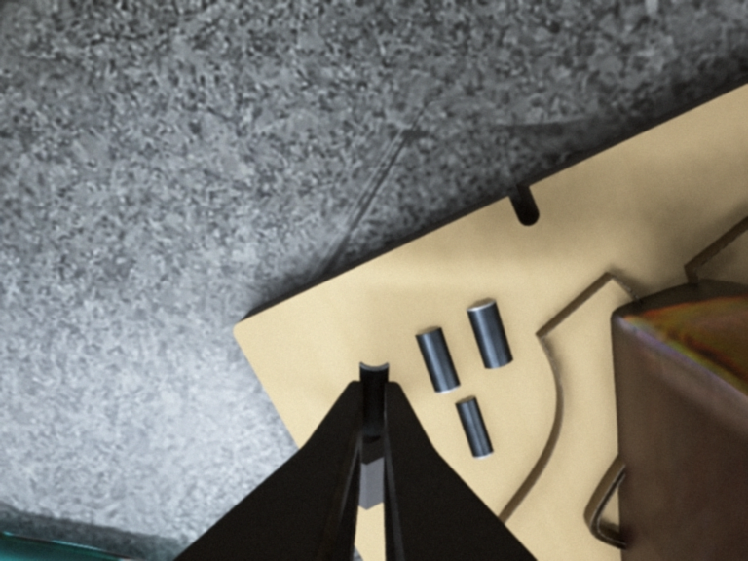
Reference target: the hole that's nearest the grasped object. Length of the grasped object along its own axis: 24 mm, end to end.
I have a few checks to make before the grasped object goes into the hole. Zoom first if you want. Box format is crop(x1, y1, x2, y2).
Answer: crop(300, 350, 450, 500)
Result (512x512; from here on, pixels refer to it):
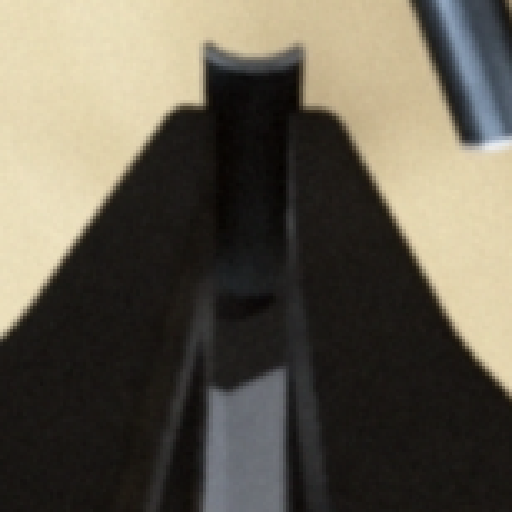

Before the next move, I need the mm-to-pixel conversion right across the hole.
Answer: 12.5

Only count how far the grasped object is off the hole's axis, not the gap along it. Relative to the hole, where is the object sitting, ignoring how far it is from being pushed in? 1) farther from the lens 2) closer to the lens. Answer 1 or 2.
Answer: 2

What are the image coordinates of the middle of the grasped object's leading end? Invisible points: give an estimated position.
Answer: (252, 284)

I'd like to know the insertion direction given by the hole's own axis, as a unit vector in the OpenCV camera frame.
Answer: [0.00, 0.82, 0.57]

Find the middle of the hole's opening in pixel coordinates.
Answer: (230, 305)

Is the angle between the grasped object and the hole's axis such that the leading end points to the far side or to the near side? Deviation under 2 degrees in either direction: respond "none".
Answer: none

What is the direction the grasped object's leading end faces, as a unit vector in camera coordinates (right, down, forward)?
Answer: [0.00, 0.82, 0.57]
